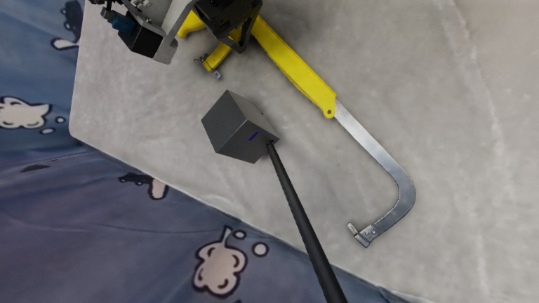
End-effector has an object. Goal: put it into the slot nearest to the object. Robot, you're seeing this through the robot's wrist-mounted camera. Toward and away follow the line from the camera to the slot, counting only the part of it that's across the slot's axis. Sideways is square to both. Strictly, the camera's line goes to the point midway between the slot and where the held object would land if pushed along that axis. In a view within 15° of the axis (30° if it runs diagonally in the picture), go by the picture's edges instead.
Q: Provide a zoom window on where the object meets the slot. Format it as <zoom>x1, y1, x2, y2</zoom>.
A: <zoom>220, 80, 320, 180</zoom>
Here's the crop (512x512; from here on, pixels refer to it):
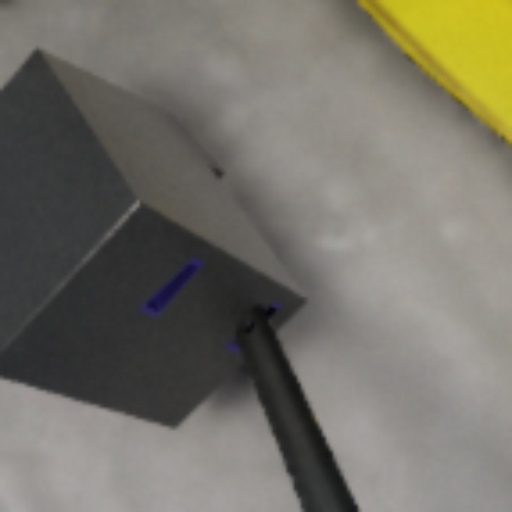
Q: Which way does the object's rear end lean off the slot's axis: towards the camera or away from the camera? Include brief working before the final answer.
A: If it were straight, the object would be seen about 56° from end-on
It's seen about 29° from end-on
Its rear end leans 56 - 29 = 27° towards the camera, so its leading end points away from the camera
Answer: towards
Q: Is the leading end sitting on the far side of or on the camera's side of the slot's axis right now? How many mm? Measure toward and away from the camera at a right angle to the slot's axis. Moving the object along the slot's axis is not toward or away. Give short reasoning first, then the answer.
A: Leading end at [245, 314], slot at [255, 327]
Gap along the axis ≈ 1.2 mm
Pushed straight in, it lands at [243, 311]
Its miss has a component of 20.3 px towards the camera
Scale that way ≈ 2.23 px/mm
Offset = 20.3 / 2.23 = 9.1 mm
Answer: 9.1 mm to the camera's side
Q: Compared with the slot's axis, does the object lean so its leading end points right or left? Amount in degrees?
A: 5° right
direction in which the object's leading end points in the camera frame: [-0.20, -0.49, 0.85]
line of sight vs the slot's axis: 57°
